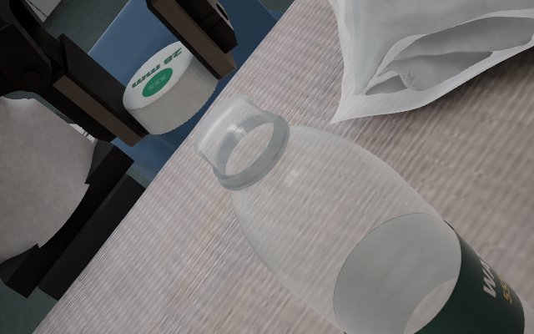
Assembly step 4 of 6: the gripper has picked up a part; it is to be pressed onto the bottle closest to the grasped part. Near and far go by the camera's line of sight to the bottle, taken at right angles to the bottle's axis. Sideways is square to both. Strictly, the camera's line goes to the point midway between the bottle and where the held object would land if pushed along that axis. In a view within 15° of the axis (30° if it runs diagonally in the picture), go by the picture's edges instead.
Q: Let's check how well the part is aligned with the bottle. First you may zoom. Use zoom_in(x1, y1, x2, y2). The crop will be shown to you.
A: zoom_in(120, 50, 270, 200)
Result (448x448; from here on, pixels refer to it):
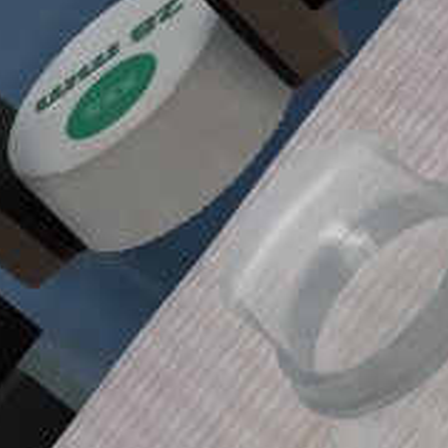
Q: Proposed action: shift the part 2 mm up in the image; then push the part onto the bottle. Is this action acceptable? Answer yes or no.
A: No. Tilt the part's back end 4 degrees down in the image, pivoting on its leading end. Then make that move, and push it straight on.
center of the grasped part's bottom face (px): (186,146)
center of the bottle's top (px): (303,222)
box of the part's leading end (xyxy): [79, 44, 298, 253]
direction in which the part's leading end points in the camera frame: [0.59, 0.63, 0.51]
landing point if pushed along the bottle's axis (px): (290,239)
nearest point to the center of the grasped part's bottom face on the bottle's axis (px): (201,129)
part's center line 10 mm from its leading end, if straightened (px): (123,89)
